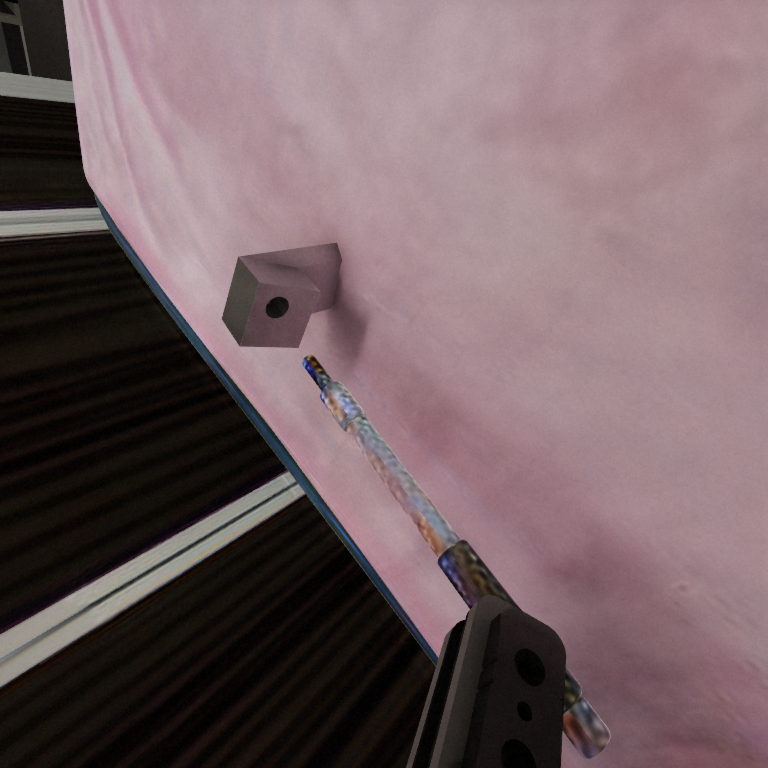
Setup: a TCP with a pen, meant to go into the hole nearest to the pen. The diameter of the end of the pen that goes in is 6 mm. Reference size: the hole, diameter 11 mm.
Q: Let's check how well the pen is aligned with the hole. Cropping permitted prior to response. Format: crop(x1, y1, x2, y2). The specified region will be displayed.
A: crop(240, 280, 380, 420)
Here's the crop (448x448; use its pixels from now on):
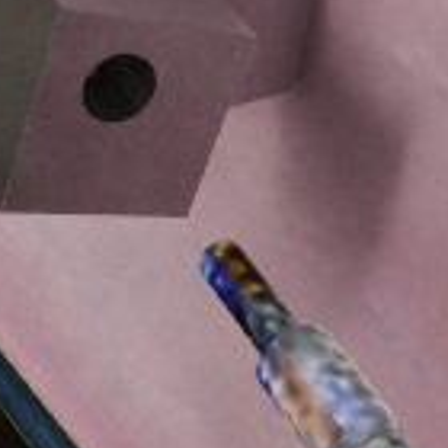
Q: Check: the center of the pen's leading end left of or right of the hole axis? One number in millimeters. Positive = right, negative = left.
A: -3.7
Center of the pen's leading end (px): (217,255)
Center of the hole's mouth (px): (119,88)
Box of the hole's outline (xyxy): [81, 53, 156, 122]
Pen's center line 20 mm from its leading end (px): (294,357)
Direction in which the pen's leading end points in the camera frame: [-0.56, -0.64, 0.53]
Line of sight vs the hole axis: 40°
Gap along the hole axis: 34.3 mm
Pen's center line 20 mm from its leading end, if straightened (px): (295,354)
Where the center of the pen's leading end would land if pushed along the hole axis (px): (104,112)
